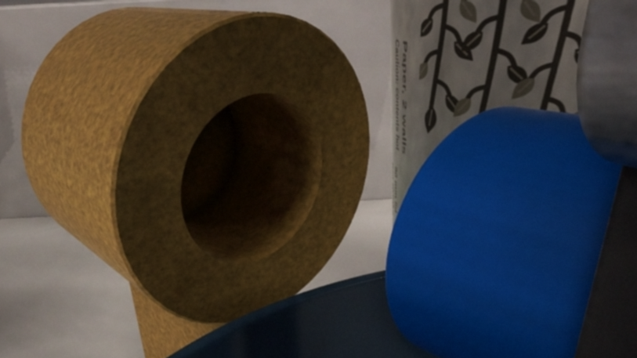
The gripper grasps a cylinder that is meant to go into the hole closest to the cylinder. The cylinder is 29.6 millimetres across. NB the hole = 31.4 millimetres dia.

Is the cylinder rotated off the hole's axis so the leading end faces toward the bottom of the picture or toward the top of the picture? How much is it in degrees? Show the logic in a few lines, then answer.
Leading end at (473, 234)
10 mm back along its center line: (555, 260)
If it were straight, that would be at (554, 262)
The difference has a component of 2.7 px toward the top of the picture
At about 9.75 px/mm, that's 2.7 / 9.75 = 0.3 mm
Its tail end leans asin(0.3 / 10) = 2° that way, so its leading end points toward the bottom of the picture
Answer: down, 2°
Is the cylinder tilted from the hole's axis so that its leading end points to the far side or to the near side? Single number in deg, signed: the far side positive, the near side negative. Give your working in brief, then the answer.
Leading end at (473, 234)
10 mm back along its center line: (555, 260)
If it were straight, that would be at (554, 262)
The difference has a component of 0.5 px to the near side
At about 4.66 px/mm, that's 0.5 / 4.66 = 0.1 mm
Its tail end leans asin(0.1 / 10) = 1° that way, so its leading end points to the far side
Answer: +1
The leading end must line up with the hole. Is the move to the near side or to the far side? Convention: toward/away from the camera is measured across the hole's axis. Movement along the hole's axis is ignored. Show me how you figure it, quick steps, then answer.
Leading end at (473, 234), hole at (255, 182)
Gap along the axis ≈ 46.8 mm
Pushed straight in, it lands at (243, 154)
Its miss has a component of 20.8 px to the near side
Scale that way ≈ 4.36 px/mm
Offset = 20.8 / 4.36 = 4.8 mm
Answer: far side
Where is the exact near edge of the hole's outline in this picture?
(187, 158)
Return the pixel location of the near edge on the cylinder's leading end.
(397, 203)
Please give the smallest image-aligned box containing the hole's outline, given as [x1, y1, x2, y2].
[181, 93, 322, 263]
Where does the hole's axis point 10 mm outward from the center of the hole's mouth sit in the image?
(290, 196)
